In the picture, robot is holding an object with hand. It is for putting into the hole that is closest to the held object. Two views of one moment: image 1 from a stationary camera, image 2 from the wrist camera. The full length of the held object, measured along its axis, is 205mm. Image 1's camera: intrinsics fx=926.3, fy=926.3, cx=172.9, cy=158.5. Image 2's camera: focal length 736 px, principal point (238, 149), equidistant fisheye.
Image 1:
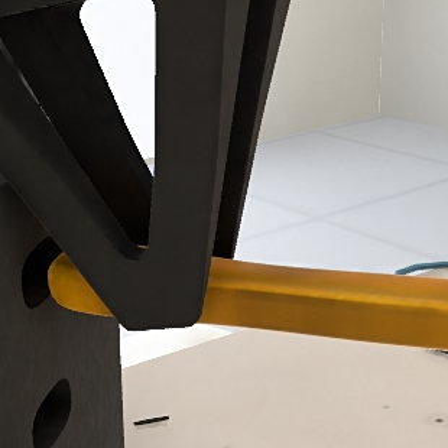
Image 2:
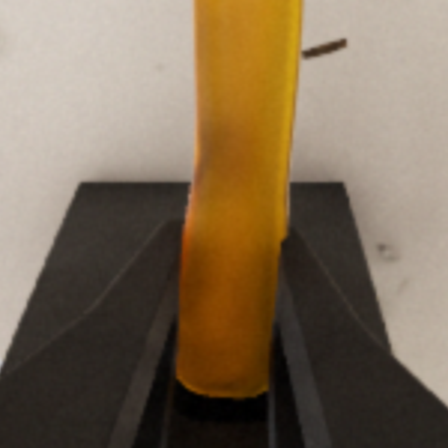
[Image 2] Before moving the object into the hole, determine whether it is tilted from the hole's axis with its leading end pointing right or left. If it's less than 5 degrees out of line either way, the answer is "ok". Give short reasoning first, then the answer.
Leading end at (224, 386)
50 mm back along its center line: (241, 113)
If it were straight, that would be at (221, 112)
The difference has a component of 20.2 px right
At about 7.17 px/mm, that's 20.2 / 7.17 = 2.8 mm
Its rear end leans asin(2.8 / 50) = 3° that way, so its leading end points left
Answer: ok

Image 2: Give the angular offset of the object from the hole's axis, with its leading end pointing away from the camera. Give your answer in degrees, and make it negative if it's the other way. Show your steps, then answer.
If it were straight, the object would be seen about 48° from end-on
It's seen about 48° from end-on
Its rear end leans 48 - 48 = 0°
Answer: 0

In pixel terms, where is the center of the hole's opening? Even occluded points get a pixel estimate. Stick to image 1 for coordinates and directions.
(43, 270)

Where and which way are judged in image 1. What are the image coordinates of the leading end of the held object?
(57, 271)

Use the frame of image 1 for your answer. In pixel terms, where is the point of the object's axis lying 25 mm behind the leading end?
(180, 285)

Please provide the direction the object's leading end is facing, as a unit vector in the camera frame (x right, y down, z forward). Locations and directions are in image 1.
[-0.95, -0.07, 0.32]

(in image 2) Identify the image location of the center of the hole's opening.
(227, 398)

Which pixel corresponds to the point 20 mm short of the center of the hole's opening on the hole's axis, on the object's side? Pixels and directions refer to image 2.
(226, 306)

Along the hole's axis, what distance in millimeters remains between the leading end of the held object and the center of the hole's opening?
2.7 mm

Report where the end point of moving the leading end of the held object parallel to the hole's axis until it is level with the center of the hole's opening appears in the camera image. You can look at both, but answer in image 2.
(224, 398)

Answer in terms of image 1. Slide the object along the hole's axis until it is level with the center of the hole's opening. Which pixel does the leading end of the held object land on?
(44, 270)
